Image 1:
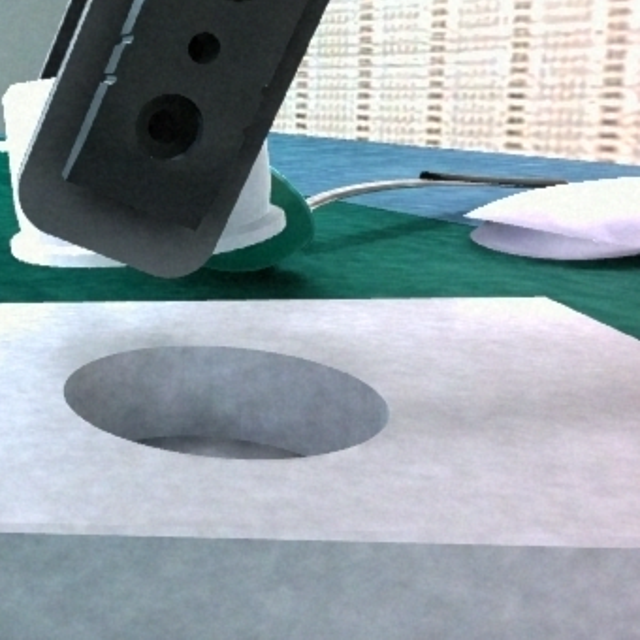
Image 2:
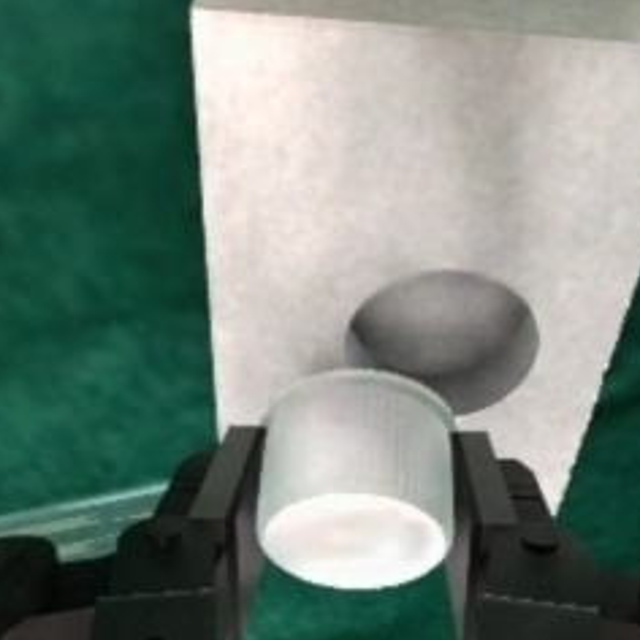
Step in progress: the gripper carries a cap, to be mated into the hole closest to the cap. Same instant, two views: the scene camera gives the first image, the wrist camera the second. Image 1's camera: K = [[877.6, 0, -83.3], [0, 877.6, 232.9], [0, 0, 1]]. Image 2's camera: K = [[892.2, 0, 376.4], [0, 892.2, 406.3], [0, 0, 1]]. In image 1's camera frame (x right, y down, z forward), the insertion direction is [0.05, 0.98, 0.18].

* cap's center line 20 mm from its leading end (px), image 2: (354, 533)
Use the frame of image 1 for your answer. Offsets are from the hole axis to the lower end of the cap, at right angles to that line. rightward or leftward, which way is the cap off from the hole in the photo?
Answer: leftward
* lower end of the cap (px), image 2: (358, 435)
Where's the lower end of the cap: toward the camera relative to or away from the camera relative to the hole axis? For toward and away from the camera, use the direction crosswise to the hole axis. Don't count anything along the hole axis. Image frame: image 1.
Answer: away
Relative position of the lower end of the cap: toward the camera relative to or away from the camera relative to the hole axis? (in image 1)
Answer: away
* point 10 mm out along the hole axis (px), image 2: (444, 386)
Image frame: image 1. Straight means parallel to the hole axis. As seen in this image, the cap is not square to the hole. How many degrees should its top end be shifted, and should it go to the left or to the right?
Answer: 6.1 degrees, to the right
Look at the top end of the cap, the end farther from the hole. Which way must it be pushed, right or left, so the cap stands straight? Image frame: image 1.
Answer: Right
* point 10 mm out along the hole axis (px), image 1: (218, 311)
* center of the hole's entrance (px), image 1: (217, 392)
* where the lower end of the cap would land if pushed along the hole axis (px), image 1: (143, 353)
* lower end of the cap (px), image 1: (143, 235)
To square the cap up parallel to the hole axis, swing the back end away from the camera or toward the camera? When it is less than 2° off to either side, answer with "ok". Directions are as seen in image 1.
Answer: ok
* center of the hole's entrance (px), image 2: (441, 349)
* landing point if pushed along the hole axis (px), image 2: (359, 372)
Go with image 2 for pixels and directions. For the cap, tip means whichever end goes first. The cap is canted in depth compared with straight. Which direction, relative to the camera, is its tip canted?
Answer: Toward the camera
